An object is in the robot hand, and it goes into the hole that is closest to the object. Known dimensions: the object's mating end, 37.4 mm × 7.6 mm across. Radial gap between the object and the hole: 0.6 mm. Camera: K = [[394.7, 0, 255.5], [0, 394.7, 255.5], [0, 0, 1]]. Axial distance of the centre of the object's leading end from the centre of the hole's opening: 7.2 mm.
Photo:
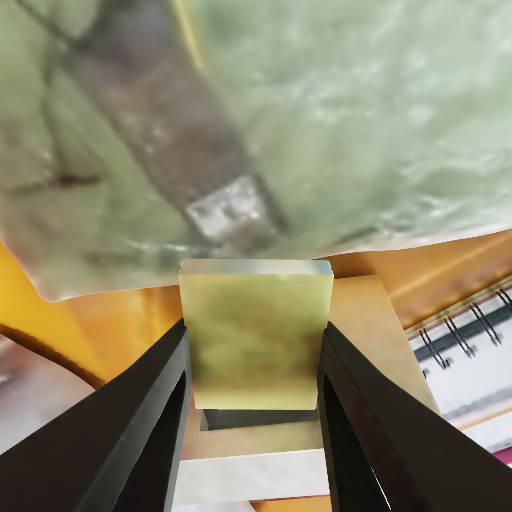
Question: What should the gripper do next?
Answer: Swing the object's tail end 9 deg left, pivoting on its leading end. Then guide it straight in.
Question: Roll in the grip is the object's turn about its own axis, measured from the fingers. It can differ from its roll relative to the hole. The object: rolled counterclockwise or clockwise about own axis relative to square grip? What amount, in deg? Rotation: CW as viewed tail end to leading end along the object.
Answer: 0 deg
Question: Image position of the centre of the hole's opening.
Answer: (258,414)
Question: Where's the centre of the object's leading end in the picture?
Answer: (255,400)
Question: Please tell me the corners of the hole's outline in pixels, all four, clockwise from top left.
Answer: (202,408), (315,397), (319,420), (199,431)
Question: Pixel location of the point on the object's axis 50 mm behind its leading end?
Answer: (256,269)
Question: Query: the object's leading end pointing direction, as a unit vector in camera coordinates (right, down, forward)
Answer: [-0.01, 0.85, 0.53]
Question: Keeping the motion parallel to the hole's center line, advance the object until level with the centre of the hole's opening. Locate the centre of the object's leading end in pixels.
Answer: (258,414)
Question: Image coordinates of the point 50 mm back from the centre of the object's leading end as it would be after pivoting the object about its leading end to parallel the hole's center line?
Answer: (226,273)
